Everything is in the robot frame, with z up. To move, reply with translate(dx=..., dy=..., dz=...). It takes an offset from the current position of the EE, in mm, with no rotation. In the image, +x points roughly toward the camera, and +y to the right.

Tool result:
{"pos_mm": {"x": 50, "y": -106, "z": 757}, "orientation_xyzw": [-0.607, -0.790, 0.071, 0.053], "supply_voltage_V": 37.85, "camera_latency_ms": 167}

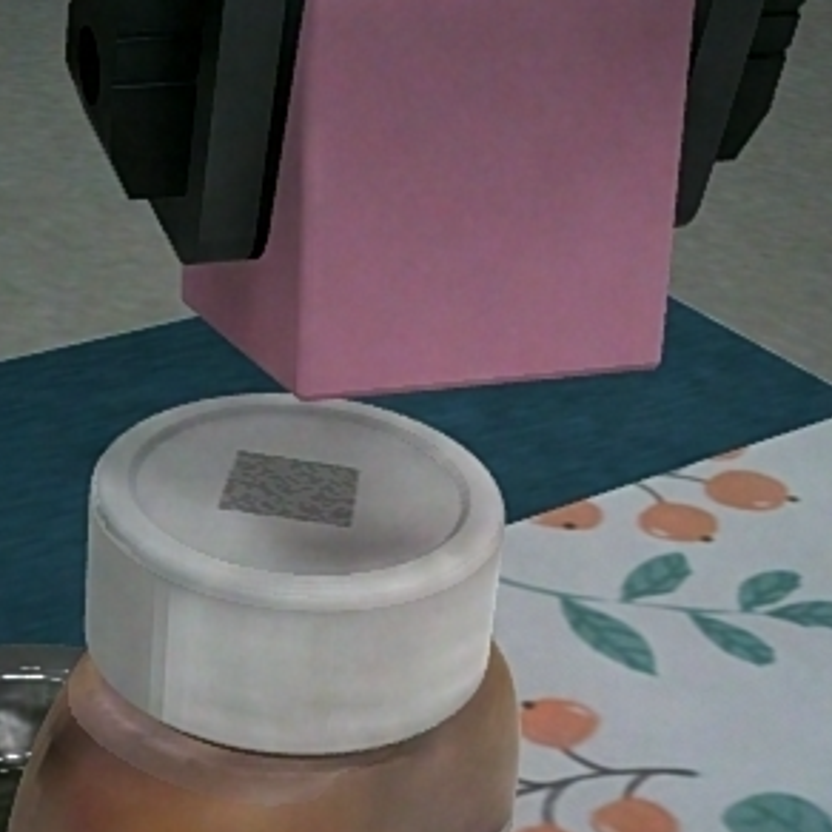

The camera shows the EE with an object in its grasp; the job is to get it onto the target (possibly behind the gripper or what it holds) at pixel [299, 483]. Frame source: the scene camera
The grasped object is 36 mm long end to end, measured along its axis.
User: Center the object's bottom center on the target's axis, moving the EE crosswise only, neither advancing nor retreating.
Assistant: translate(dx=-4, dy=-9, dz=0)
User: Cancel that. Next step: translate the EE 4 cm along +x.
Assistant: translate(dx=40, dy=0, dz=0)
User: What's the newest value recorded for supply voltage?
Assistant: 37.85 V
